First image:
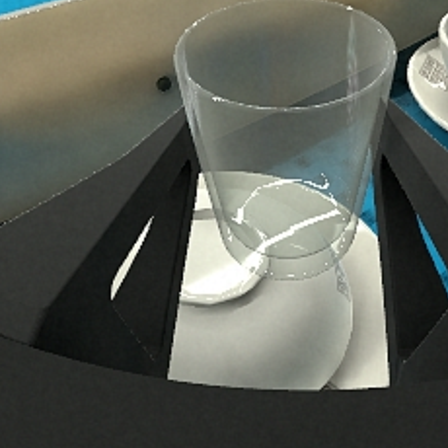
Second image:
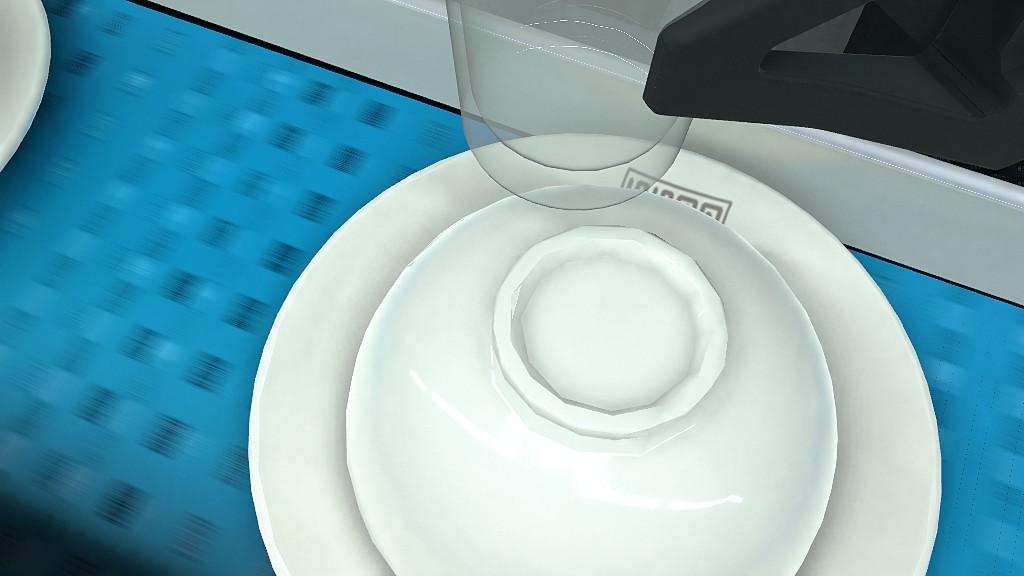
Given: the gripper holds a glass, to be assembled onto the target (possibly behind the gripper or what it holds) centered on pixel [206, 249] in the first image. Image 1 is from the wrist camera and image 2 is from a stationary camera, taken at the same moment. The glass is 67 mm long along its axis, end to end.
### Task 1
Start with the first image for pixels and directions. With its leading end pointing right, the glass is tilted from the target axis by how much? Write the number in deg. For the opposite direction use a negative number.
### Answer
1
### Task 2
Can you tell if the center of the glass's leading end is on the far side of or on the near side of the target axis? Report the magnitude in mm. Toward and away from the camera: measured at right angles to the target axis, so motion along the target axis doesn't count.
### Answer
near side, 10.9 mm
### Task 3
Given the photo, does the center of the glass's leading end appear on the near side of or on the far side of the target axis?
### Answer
near side
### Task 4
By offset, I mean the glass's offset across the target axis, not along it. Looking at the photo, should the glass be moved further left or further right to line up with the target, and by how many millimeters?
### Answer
Further left, 27.4 mm
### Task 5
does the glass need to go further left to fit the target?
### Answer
yes
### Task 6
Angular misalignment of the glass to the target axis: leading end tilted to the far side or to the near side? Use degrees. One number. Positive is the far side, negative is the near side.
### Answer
0
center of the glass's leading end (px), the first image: [287, 228]
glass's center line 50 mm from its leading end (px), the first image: [286, 102]
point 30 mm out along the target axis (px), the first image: [195, 197]
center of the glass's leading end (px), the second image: [572, 126]
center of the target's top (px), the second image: [611, 320]
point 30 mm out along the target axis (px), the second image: [631, 235]
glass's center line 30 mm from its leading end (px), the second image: [587, 3]
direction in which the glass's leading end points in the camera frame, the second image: [-0.02, 0.48, 0.87]
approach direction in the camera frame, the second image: [-0.02, 0.50, 0.87]
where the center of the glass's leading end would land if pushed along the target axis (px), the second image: [563, 199]
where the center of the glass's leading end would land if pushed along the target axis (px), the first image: [287, 267]
